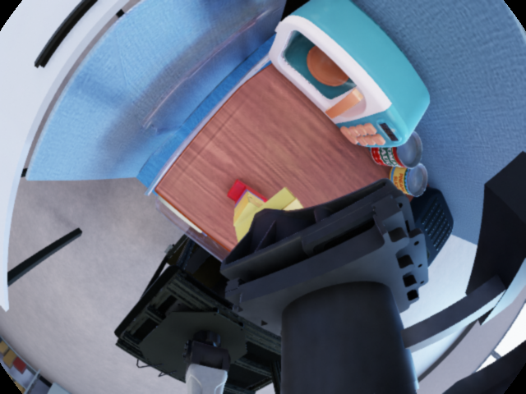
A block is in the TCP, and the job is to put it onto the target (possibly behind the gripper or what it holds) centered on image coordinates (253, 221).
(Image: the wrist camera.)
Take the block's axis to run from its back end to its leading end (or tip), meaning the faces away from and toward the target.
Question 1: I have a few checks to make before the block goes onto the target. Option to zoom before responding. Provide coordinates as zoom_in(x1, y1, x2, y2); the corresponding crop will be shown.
zoom_in(230, 130, 340, 240)
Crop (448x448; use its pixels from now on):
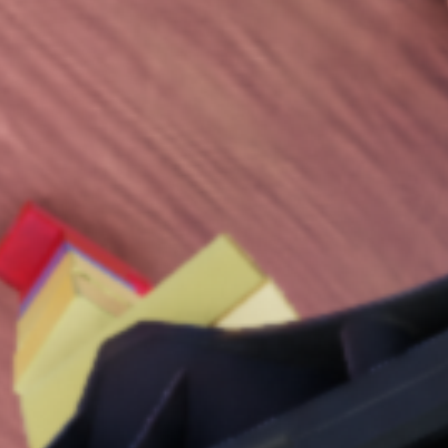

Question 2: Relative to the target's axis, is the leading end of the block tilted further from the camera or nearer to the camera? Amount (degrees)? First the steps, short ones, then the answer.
If it were straight, the block would be seen about 19° from end-on
It's seen about 31° from end-on
Its back end leans 31 - 19 = 12° further from the camera, so its leading end points nearer to the camera
Answer: nearer, 12°

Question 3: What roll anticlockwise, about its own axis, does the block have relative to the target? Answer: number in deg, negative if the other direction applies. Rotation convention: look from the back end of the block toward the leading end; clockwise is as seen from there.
-17

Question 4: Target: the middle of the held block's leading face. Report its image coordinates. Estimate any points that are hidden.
[156, 356]

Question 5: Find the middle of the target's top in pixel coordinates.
[93, 373]

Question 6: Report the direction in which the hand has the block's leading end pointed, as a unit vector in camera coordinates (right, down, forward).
[-0.22, -0.37, 0.90]

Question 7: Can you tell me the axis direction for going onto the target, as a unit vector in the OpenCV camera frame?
[-0.13, -0.20, 0.97]

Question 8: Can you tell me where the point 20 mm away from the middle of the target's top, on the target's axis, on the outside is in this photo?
[100, 401]

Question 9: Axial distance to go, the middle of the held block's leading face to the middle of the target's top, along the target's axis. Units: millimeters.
Can't tell exactly from this far: probably 0 to 20 mm. A closer look would settle it.

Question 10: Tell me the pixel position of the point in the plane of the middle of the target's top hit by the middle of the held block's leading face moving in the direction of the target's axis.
[149, 343]

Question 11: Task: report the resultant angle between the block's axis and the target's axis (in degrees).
11°
